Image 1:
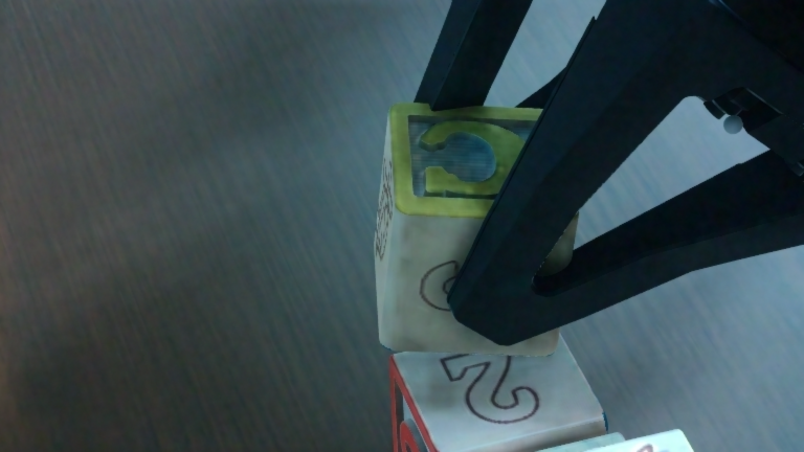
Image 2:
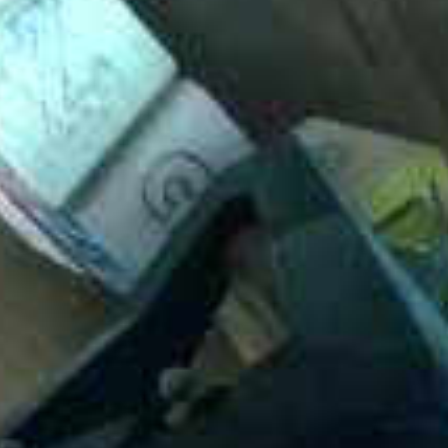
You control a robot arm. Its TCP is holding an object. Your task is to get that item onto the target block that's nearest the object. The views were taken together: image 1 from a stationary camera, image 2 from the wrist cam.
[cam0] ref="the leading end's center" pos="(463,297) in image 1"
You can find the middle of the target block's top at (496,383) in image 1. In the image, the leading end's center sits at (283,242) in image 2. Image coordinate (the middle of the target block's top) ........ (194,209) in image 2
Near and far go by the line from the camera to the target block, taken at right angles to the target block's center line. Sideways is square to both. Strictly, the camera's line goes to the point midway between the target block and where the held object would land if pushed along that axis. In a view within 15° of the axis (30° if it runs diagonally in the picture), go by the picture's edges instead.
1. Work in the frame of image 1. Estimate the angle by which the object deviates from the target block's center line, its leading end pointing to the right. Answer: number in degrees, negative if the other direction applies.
-7
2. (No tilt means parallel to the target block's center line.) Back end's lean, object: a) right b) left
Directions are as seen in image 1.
a
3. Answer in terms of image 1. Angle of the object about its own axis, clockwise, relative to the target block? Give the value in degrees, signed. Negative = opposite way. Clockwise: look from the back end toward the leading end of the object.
+14
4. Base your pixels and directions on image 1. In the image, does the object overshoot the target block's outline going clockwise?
Yes.
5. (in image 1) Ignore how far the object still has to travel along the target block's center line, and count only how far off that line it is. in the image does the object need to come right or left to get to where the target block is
right
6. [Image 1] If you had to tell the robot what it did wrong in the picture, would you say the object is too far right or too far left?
I'd say it's too far left.
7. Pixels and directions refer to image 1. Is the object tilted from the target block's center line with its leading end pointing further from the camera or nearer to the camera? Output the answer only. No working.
further
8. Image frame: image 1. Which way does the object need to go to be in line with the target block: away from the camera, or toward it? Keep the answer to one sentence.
It needs to go toward the camera.
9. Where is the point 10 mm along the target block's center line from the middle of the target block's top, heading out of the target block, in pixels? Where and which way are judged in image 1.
(495,337)
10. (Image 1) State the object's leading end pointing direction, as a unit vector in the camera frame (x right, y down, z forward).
[-0.09, 0.78, 0.62]
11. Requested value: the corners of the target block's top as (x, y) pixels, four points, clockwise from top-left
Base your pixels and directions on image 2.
(198,79), (300,195), (192,334), (73,224)
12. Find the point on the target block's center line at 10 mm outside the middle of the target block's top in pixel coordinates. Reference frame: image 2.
(228,221)
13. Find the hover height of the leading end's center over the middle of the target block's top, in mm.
13.4
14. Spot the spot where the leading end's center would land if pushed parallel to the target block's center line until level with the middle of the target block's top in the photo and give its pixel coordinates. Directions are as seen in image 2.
(235,226)
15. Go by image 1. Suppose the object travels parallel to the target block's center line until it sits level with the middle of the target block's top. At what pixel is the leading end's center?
(465,358)
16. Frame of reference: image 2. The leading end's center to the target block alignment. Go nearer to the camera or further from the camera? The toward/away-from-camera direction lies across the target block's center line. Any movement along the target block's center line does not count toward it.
nearer
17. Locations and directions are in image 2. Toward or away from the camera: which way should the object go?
Toward the camera
